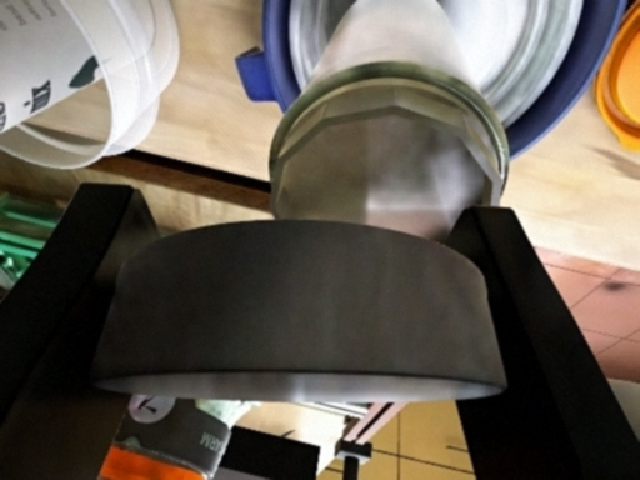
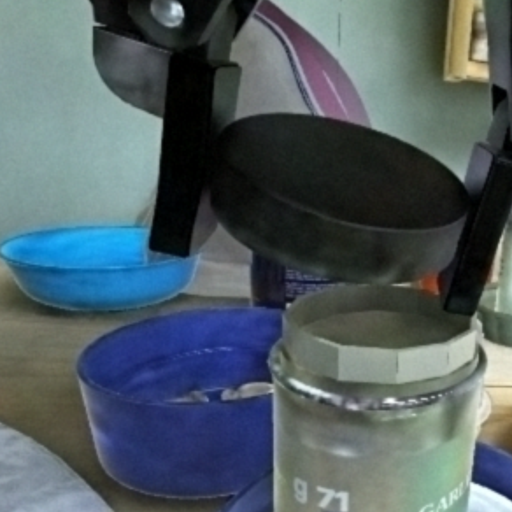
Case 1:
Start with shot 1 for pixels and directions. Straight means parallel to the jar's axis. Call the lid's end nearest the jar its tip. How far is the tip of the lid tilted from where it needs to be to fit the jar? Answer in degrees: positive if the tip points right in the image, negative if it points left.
-9°
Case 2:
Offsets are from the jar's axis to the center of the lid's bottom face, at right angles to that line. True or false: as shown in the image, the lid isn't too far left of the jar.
False
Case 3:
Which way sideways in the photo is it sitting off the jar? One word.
left
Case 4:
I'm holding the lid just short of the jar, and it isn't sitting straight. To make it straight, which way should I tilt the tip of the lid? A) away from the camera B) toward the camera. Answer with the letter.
A
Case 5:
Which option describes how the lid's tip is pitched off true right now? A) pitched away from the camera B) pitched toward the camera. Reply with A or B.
B
